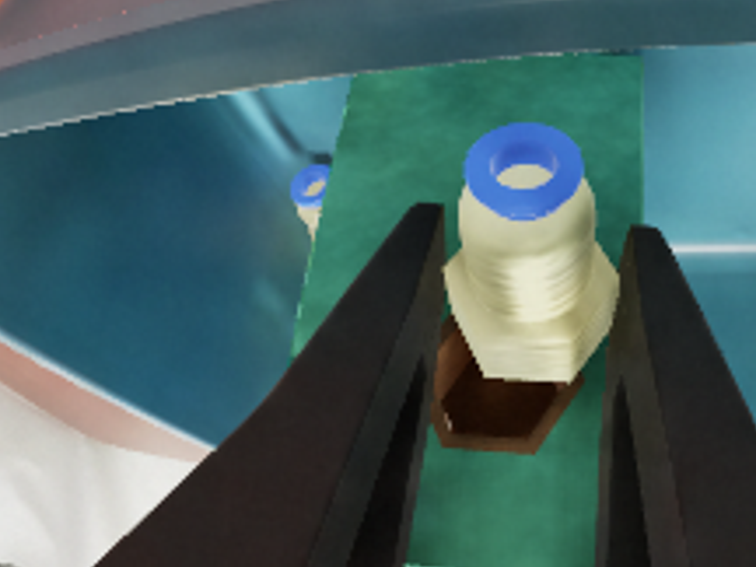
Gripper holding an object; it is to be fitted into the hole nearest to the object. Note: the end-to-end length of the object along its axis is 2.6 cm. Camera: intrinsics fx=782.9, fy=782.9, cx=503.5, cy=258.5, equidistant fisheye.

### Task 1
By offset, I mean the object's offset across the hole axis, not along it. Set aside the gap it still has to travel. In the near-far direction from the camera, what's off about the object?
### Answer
It's too near the camera.
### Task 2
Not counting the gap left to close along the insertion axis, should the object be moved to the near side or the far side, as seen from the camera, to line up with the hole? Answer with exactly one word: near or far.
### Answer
far
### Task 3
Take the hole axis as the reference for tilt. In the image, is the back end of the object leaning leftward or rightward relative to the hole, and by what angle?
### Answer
Rightward, 2°
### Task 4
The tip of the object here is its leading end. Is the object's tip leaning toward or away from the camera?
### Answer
It's leaning toward the camera.
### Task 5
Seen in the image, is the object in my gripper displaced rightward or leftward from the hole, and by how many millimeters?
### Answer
Rightward, 6 mm
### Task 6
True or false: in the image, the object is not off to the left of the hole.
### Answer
True
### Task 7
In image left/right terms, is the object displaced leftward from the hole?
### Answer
No
